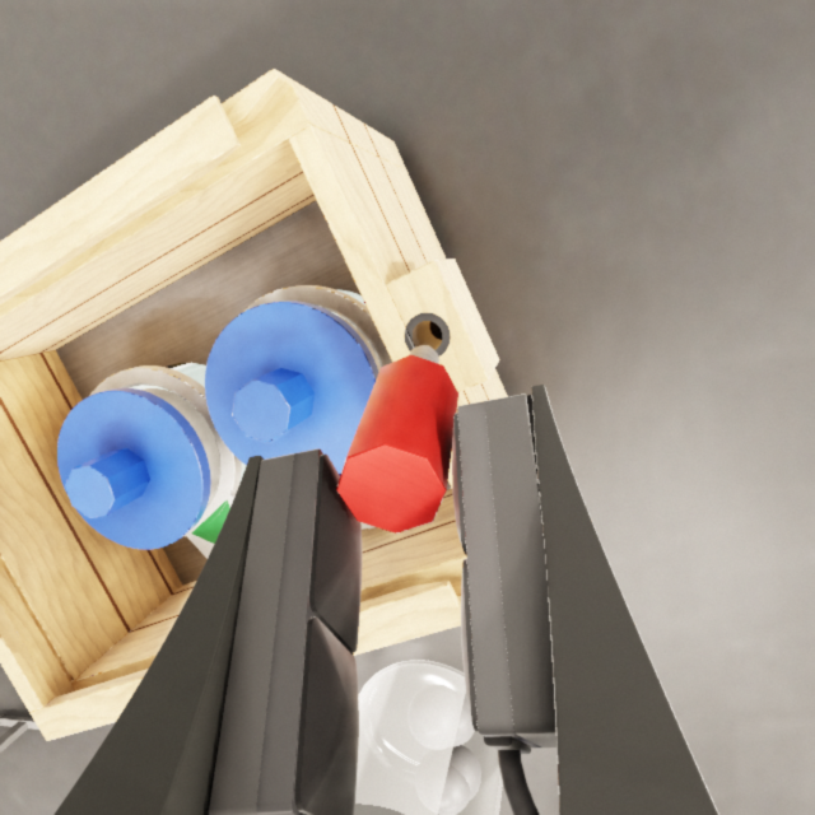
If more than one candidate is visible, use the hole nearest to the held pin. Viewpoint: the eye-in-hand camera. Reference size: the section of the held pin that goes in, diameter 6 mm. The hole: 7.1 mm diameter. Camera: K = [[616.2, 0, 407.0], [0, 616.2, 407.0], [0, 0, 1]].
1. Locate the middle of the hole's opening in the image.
(427,336)

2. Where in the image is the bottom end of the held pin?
(425,351)

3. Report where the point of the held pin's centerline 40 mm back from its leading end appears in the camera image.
(396,465)

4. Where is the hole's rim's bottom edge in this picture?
(426,351)

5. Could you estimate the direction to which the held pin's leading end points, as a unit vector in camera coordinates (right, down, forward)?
[0.13, -0.49, 0.86]

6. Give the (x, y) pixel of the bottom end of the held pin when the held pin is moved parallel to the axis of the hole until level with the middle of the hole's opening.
(445,336)

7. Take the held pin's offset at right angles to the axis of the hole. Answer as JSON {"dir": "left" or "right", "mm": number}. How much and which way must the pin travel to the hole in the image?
{"dir": "left", "mm": 4.4}

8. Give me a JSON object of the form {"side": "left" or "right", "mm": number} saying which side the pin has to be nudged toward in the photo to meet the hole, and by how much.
{"side": "left", "mm": 4.4}

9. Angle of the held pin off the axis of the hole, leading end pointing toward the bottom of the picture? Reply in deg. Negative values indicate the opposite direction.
-15

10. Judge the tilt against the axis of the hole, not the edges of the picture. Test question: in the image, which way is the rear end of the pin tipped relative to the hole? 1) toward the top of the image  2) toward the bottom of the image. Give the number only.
2

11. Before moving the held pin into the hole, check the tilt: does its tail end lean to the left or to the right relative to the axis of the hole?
Right

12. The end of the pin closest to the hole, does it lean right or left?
It leans left.
